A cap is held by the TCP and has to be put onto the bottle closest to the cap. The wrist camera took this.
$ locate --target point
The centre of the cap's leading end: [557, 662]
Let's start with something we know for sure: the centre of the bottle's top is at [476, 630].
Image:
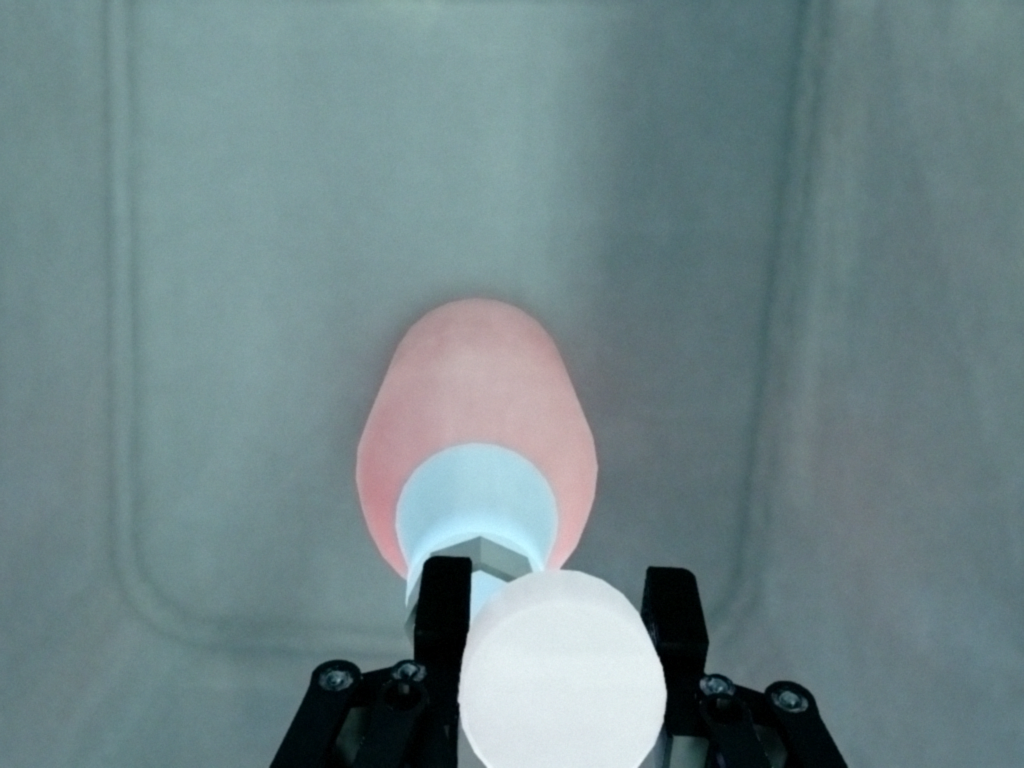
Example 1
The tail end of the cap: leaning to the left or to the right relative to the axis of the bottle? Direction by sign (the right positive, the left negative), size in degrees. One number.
-1
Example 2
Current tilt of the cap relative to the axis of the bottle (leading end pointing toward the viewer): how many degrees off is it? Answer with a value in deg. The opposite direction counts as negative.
-8
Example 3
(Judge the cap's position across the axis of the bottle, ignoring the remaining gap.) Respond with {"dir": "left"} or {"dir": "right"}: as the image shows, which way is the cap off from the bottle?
{"dir": "right"}
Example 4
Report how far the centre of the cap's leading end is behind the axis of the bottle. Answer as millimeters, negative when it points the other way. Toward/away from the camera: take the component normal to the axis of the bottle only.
-0.4
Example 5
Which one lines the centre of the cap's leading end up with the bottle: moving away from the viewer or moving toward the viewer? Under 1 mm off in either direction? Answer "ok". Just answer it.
ok
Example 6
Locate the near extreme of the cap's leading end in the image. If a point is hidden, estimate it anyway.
[550, 569]
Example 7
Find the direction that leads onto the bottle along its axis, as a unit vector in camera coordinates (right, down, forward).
[-0.03, -0.21, 0.98]
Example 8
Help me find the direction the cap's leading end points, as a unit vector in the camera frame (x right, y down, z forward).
[-0.01, -0.07, 1.00]
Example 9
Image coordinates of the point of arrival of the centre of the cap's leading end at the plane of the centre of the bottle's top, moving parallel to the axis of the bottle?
[551, 622]
